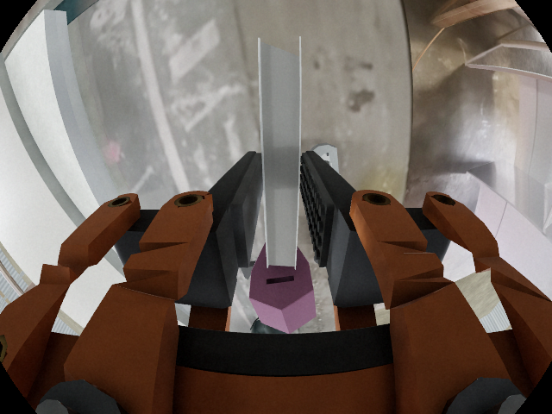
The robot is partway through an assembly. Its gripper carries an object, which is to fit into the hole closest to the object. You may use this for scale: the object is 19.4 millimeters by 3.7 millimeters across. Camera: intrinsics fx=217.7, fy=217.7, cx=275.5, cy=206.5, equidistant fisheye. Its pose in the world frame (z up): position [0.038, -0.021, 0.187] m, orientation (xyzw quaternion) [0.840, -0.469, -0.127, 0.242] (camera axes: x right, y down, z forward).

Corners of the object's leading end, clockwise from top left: x=267, y=264, x=295, y=265, x=295, y=269, x=267, y=267
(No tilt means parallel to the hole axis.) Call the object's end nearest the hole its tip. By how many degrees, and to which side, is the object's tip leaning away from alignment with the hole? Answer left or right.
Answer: 10 degrees, left
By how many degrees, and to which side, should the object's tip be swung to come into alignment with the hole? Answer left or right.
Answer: 10 degrees, right
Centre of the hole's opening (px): x=280, y=279
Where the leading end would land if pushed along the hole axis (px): x=285, y=281
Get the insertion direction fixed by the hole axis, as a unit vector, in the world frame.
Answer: [-0.74, -0.68, 0.00]
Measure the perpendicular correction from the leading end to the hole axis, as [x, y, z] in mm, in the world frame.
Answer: [-2.6, 2.8, -1.9]
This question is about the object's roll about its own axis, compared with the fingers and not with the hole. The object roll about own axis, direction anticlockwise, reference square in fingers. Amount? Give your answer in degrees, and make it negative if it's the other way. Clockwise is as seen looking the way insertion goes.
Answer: -5
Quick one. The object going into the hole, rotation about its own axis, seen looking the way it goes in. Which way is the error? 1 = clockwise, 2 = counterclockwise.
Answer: 1
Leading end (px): x=281, y=266
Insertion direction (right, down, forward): [0.19, 0.83, 0.52]
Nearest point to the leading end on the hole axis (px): x=276, y=265
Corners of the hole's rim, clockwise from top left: x=266, y=279, x=293, y=275, x=294, y=280, x=266, y=284
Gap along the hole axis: 16 mm
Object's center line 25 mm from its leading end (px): x=281, y=237
